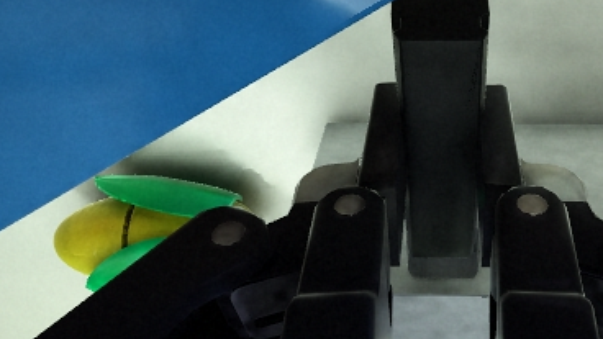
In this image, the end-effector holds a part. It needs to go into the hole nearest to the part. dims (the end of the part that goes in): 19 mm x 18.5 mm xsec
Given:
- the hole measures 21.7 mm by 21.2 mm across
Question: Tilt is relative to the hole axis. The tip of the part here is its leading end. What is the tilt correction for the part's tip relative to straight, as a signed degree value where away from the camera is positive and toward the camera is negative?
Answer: -11°
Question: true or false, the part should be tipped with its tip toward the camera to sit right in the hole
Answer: true
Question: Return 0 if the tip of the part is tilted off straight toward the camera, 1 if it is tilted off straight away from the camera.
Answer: 1
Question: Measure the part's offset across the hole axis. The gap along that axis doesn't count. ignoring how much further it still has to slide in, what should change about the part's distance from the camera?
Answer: make it farther
